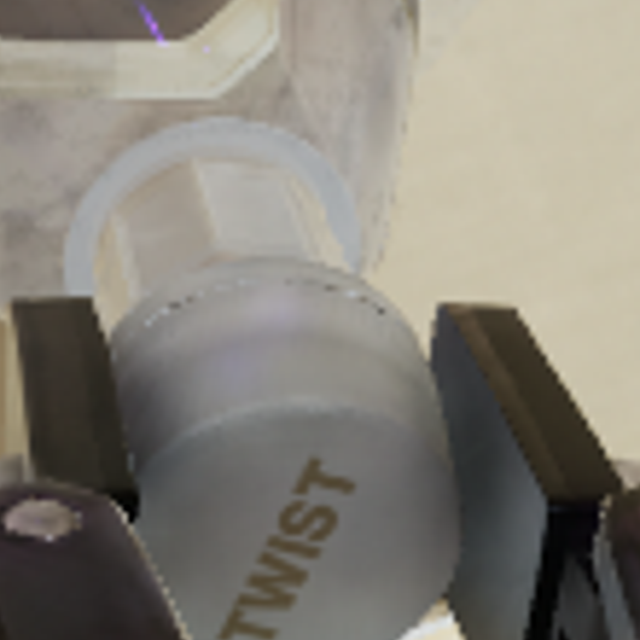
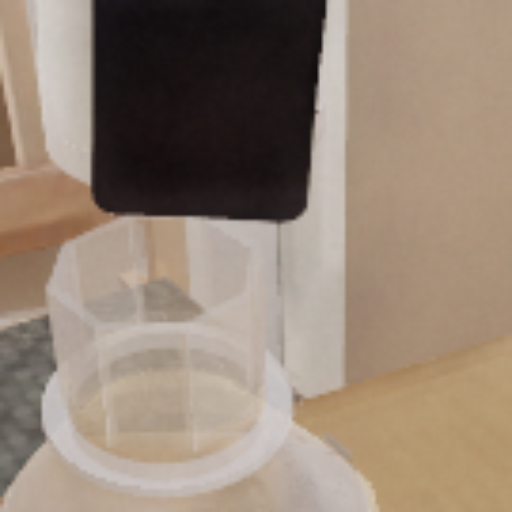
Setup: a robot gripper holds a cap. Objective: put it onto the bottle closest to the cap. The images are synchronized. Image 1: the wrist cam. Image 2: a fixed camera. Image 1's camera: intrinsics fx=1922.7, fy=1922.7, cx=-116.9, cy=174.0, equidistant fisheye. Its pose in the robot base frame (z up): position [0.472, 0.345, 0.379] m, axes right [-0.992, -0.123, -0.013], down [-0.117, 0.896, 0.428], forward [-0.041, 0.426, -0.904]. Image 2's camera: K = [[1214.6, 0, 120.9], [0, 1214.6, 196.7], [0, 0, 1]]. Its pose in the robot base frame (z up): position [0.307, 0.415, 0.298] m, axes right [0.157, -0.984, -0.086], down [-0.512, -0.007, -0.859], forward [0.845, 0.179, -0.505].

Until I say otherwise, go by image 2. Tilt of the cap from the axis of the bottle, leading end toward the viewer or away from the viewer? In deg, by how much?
Toward, 1 degree
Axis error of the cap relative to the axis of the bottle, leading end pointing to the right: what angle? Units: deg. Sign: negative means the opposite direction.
+1
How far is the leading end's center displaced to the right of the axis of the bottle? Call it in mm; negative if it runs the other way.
+4.7
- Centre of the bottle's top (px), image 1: (240, 355)
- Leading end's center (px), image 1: (255, 412)
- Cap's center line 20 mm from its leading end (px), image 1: (287, 547)
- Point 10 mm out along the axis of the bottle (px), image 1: (255, 409)
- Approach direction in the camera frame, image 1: [0.01, -0.43, 0.90]
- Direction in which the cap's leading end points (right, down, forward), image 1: [0.03, -0.44, 0.90]
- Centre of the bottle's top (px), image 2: (155, 267)
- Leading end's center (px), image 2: (184, 126)
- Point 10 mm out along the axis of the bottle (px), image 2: (149, 196)
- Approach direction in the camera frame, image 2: [0.09, 0.86, 0.50]
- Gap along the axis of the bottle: 17.9 mm
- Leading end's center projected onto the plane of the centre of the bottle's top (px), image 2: (193, 257)
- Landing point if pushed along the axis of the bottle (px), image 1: (226, 314)
